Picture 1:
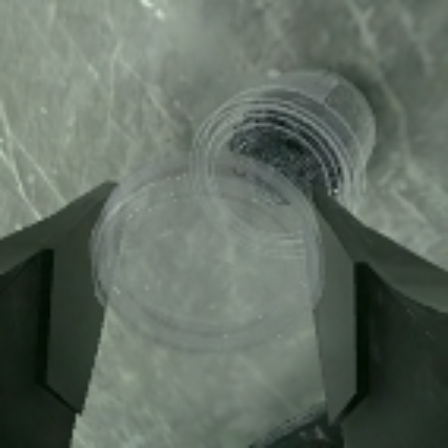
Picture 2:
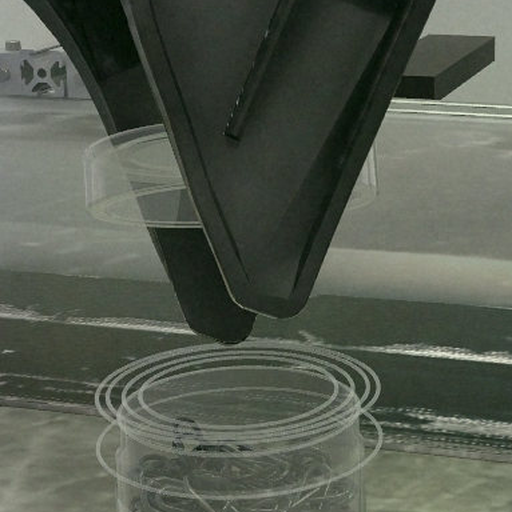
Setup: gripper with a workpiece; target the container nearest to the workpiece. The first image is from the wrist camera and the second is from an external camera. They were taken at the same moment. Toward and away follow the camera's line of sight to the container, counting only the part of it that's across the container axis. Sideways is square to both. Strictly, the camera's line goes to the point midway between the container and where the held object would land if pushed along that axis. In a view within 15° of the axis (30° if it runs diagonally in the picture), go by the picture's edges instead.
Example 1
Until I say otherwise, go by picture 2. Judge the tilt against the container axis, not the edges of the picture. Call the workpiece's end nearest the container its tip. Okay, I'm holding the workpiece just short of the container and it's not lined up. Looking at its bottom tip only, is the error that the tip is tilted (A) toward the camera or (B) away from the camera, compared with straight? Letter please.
A

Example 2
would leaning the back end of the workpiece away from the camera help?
no

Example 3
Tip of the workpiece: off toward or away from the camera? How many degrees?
Toward, 23°

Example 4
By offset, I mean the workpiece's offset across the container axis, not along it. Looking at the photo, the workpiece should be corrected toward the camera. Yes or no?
No

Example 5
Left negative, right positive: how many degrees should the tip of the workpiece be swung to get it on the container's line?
-2°
